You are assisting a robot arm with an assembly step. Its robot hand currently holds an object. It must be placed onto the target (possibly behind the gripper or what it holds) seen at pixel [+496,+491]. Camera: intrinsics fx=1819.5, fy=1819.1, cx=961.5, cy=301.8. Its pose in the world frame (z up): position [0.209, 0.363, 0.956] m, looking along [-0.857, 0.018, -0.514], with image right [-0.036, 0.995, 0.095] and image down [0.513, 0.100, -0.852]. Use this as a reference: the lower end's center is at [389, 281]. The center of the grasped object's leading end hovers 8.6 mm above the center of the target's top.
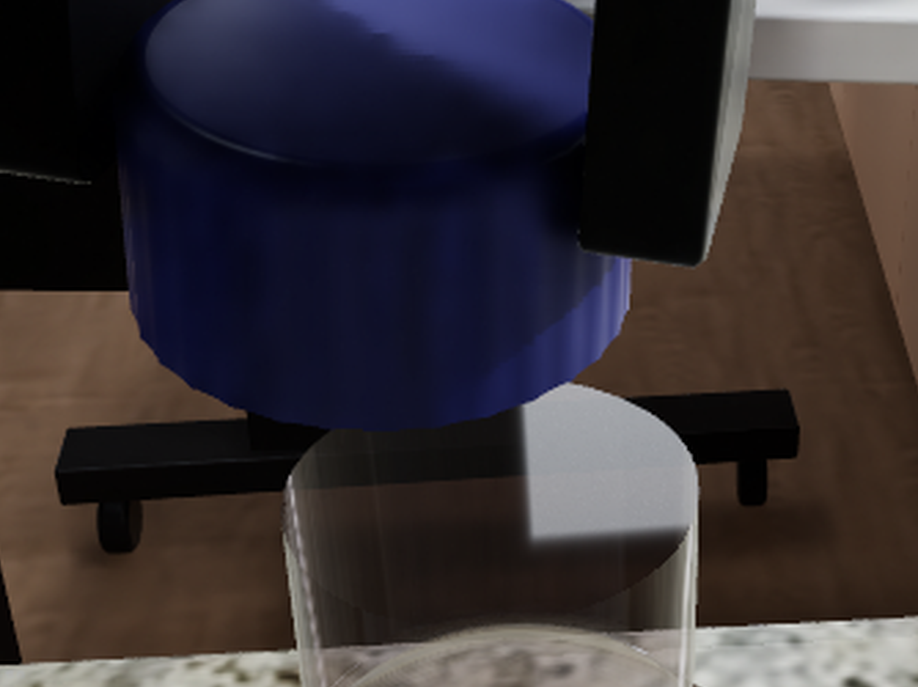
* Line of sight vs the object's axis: 55°
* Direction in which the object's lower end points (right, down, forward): [-0.15, 0.82, 0.56]
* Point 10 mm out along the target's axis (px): [490, 359]
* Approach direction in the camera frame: [-0.10, 0.85, 0.51]
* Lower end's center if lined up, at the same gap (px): [491, 378]
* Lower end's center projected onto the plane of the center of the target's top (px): [398, 390]
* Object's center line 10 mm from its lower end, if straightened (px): [379, 144]
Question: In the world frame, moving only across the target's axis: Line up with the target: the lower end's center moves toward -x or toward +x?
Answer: +x
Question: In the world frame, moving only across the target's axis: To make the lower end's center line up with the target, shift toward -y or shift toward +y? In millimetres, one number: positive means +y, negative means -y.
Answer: 9
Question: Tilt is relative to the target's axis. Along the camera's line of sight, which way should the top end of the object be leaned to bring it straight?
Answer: Away from the camera
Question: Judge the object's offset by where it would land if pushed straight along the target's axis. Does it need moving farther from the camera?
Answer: No.
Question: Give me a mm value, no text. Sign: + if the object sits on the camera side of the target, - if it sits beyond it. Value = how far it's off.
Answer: -12
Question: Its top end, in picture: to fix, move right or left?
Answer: left
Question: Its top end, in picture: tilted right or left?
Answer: right
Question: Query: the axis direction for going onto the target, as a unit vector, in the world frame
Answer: [0.00, 0.00, -1.00]
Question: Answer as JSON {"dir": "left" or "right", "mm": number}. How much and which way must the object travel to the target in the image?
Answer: {"dir": "right", "mm": 6}
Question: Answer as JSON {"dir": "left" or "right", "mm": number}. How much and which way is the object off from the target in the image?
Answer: {"dir": "left", "mm": 6}
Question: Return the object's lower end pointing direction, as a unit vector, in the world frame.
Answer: [-0.05, -0.06, -1.00]
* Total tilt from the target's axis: 5°
